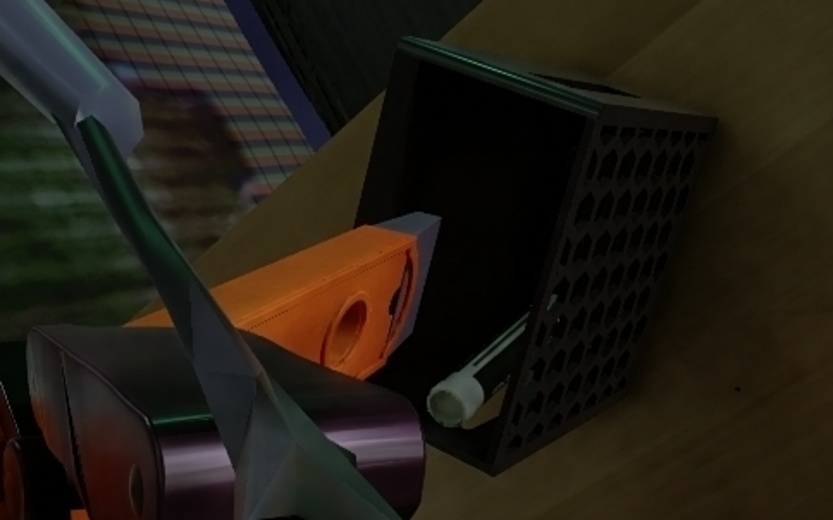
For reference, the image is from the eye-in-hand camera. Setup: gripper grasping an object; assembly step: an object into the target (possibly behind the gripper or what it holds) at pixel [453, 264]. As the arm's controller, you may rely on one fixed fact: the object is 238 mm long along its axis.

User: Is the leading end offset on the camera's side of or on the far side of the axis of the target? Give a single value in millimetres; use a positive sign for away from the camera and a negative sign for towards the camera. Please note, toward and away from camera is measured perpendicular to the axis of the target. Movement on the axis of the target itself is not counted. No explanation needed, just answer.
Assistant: 2.7
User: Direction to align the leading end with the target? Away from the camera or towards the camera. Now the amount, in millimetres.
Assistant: Towards, 2.7 mm
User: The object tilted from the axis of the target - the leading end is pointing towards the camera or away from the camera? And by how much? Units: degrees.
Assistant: Away, 8°
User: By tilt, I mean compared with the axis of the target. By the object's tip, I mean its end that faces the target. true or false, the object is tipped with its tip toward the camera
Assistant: false
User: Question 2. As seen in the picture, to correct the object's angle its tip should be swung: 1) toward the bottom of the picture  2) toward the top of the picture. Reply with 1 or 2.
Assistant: 1
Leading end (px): [414, 272]
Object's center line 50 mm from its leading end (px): [346, 313]
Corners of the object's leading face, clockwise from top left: [417, 208], [442, 217], [412, 335], [388, 325]
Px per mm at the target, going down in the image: 2.9
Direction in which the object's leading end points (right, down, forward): [0.24, -0.27, 0.93]
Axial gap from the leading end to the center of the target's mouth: 20.1 mm
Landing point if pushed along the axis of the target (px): [446, 266]
